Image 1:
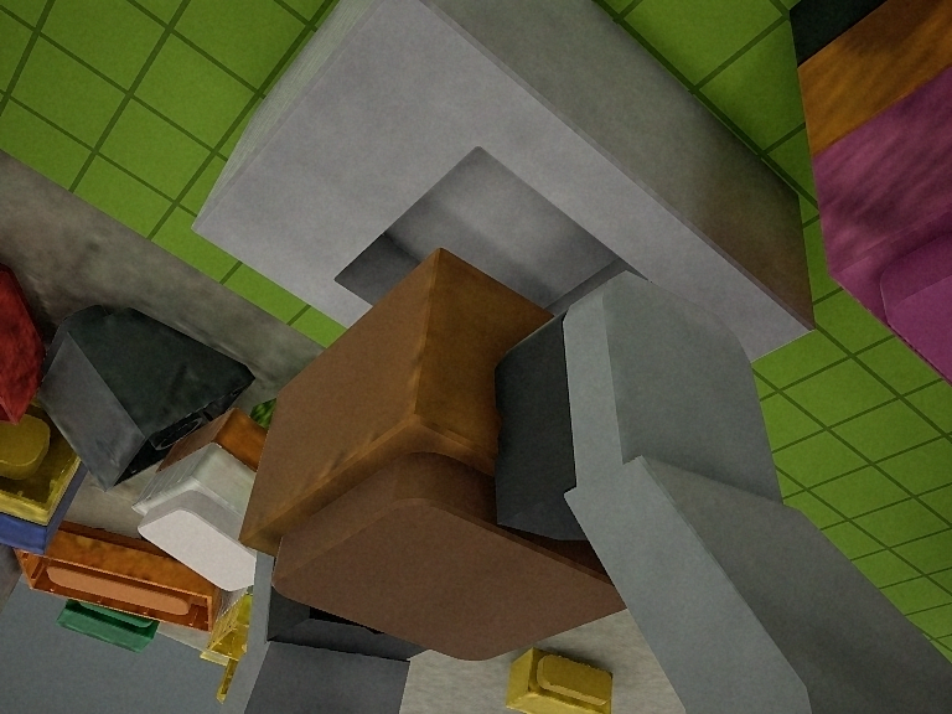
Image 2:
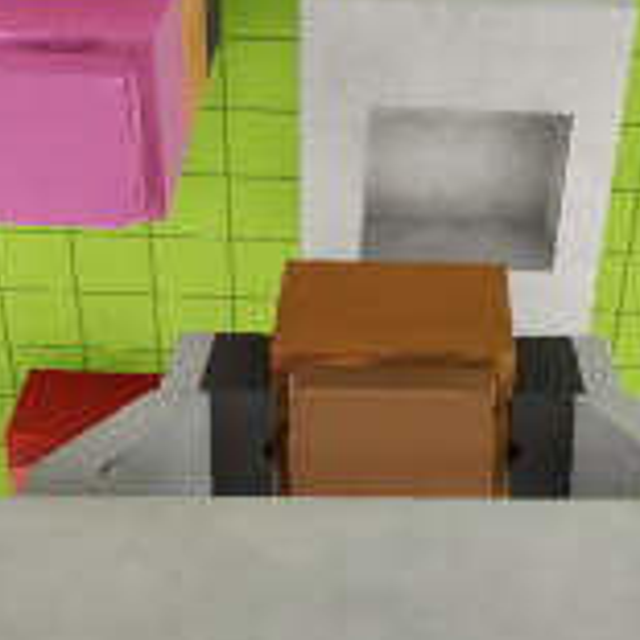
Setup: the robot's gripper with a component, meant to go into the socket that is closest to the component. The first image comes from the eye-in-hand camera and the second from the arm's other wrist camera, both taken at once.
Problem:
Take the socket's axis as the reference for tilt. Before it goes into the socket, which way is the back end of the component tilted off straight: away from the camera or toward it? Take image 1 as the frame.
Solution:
The back end is tilted 2° away from the camera.
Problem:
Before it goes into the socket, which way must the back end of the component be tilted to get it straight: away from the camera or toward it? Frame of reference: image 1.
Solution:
The back end must be tilted 2° toward the camera.
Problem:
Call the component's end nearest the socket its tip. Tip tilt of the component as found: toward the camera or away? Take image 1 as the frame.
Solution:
As found, the tip is tilted 2° toward the camera.
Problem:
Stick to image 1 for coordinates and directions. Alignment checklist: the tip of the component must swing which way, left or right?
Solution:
right
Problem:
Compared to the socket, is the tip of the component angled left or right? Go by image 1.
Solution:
Left.
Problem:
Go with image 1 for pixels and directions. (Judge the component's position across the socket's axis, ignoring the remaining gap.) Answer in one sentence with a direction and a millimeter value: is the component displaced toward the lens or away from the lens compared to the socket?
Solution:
It is displaced 12.3 mm toward the lens.
